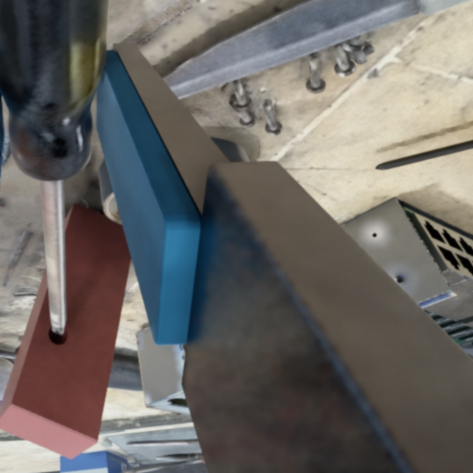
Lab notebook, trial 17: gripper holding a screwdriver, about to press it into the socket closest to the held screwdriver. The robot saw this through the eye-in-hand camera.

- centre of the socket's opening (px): (58, 334)
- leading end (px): (59, 332)
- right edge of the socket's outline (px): (68, 335)
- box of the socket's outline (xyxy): [48, 323, 67, 344]
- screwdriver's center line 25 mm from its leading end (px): (58, 303)
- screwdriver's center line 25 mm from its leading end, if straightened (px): (81, 303)
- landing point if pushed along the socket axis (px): (57, 335)
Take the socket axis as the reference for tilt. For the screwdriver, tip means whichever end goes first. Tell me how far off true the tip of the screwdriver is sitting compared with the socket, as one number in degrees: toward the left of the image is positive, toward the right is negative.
-17°
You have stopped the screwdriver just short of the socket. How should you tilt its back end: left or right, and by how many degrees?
Right, 17°
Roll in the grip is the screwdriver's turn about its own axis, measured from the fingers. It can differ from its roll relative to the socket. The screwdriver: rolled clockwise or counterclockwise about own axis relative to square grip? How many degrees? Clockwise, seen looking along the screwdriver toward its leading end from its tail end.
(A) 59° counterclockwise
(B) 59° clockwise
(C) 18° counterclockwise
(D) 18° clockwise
D
